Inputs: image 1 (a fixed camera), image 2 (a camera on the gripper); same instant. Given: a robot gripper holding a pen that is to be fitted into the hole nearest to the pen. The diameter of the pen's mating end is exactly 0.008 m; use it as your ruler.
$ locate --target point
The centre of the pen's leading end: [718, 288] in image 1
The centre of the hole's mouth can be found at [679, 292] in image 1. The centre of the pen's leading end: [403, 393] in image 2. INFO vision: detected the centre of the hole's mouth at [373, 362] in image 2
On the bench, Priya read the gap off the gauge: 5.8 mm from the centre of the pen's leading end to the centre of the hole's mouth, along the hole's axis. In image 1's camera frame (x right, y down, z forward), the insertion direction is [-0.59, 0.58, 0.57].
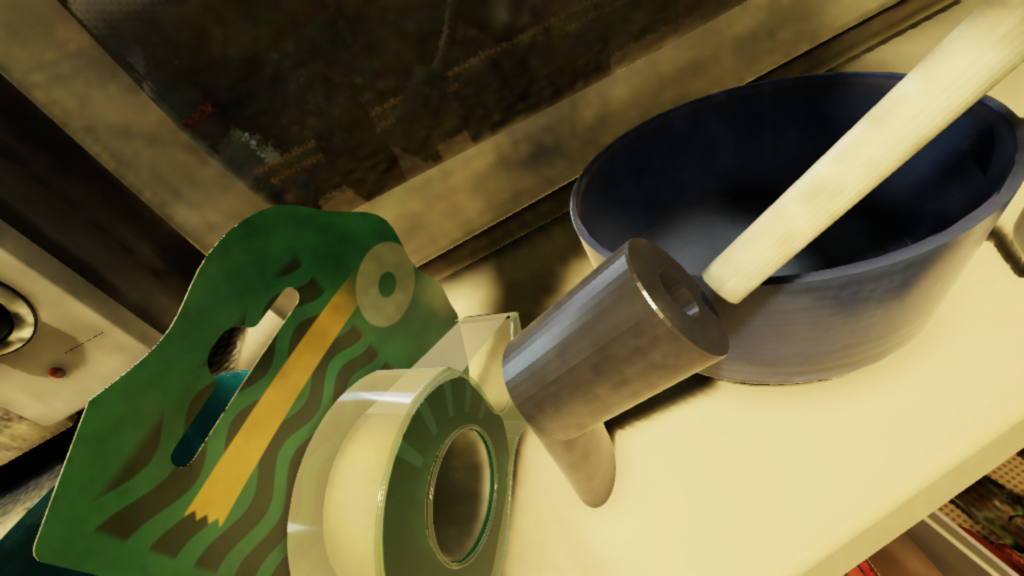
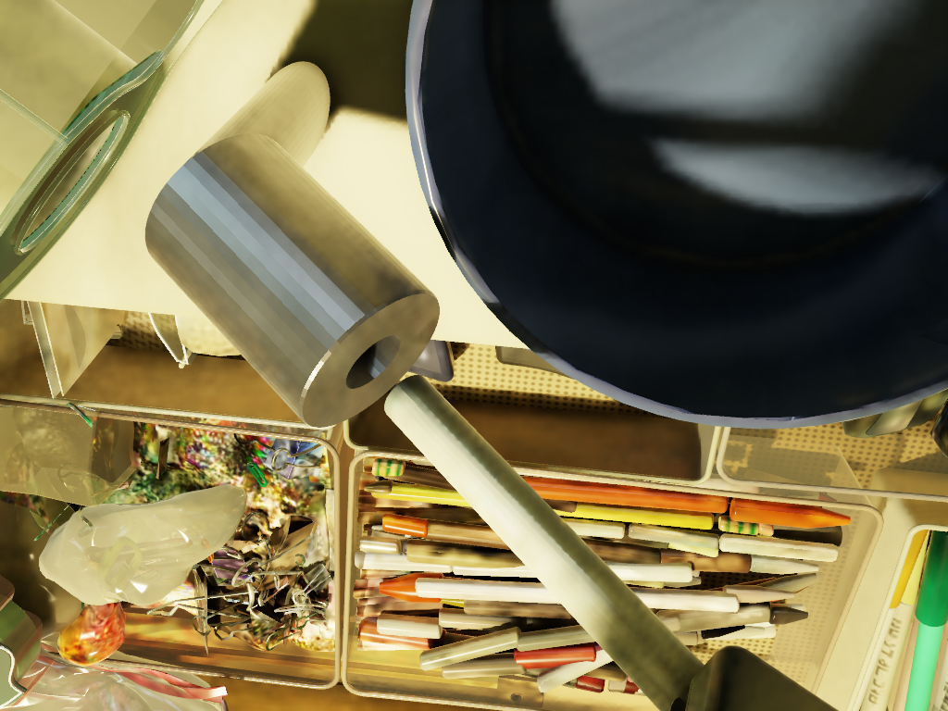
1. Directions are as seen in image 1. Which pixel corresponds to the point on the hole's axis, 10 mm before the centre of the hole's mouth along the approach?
[726, 260]
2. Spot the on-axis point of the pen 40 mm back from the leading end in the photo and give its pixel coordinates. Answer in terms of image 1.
[964, 66]
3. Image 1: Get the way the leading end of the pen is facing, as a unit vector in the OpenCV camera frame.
[-0.47, 0.69, 0.55]
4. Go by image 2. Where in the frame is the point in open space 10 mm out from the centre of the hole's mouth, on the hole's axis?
[417, 407]
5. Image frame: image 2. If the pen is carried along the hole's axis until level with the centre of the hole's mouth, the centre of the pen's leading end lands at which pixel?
[378, 368]
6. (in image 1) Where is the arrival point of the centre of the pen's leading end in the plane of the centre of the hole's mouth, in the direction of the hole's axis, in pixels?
[691, 306]
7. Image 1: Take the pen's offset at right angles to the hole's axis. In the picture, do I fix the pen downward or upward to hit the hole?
Fix it upward in the picture.
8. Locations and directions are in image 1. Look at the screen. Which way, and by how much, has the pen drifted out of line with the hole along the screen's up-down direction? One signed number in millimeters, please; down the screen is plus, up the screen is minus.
+3.2 mm
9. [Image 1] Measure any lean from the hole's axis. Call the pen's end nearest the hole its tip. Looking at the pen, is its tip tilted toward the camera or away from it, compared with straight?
away
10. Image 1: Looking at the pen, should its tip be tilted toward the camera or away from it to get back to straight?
toward
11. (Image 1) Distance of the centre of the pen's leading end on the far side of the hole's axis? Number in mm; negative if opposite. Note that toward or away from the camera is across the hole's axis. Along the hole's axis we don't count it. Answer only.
0.5
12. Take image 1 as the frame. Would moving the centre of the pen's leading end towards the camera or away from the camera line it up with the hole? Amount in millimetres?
Towards, 0.5 mm
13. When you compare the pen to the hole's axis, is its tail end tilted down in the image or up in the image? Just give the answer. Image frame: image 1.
Up
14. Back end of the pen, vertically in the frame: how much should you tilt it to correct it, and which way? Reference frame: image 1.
9°, down
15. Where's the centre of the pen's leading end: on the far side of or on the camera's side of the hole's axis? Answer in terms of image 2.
Far side
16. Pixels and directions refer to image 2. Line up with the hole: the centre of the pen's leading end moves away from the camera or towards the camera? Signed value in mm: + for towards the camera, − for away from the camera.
3.3
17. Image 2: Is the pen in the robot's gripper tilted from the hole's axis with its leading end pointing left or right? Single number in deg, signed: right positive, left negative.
1
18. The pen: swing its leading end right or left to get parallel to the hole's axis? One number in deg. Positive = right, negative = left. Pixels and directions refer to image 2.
-1
